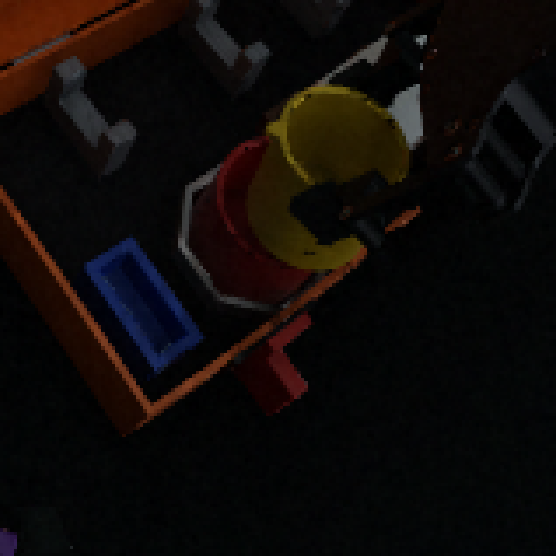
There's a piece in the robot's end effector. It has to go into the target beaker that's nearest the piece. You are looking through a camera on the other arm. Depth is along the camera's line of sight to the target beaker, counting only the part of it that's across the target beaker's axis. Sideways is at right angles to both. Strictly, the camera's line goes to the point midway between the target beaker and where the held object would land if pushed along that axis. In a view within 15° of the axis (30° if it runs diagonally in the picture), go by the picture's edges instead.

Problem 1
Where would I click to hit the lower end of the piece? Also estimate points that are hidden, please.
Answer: (307, 213)

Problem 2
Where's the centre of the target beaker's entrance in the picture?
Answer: (283, 200)

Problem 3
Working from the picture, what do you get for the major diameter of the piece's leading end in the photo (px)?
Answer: 127

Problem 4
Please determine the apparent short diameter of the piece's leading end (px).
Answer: 103

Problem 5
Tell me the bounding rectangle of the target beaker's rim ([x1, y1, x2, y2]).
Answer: [223, 142, 340, 261]

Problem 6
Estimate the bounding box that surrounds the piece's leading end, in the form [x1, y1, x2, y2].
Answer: [246, 159, 366, 271]

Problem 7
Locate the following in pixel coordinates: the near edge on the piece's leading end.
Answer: (271, 254)

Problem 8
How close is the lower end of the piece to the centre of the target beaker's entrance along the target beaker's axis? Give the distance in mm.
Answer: 14.7 mm

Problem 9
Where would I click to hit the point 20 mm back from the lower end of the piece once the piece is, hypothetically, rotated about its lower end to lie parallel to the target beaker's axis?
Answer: (329, 188)

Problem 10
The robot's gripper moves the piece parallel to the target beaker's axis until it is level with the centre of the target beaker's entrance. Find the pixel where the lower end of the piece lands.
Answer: (292, 230)

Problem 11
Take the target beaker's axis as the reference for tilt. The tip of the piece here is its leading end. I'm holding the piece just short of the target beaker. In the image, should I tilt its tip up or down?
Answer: Up

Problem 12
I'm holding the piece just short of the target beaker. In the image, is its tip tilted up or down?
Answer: Down

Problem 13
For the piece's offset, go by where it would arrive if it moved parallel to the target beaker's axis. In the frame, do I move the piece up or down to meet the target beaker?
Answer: up

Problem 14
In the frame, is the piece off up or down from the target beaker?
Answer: down
